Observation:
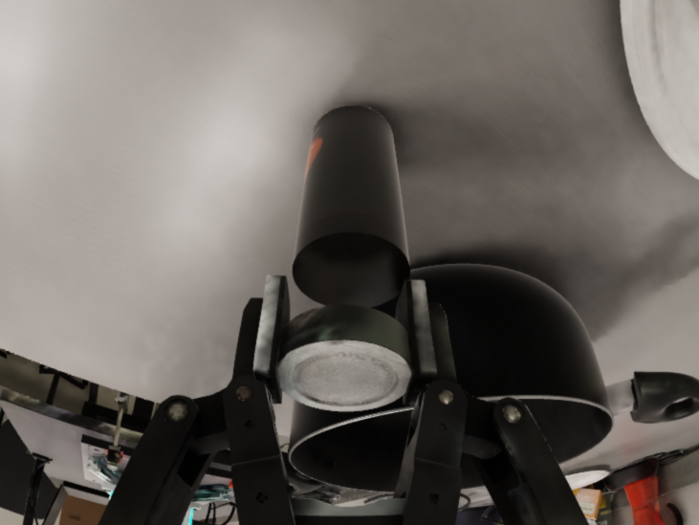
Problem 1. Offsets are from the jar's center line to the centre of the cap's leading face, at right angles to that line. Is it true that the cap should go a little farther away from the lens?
No

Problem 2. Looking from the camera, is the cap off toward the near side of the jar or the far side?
Far side

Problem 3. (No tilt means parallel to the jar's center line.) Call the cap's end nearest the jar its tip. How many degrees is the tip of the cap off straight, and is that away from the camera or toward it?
4.1°, away from the camera

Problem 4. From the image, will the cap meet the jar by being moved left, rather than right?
No

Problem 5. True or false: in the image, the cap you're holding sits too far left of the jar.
True

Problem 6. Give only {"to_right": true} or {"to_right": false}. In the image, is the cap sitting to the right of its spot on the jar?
{"to_right": false}
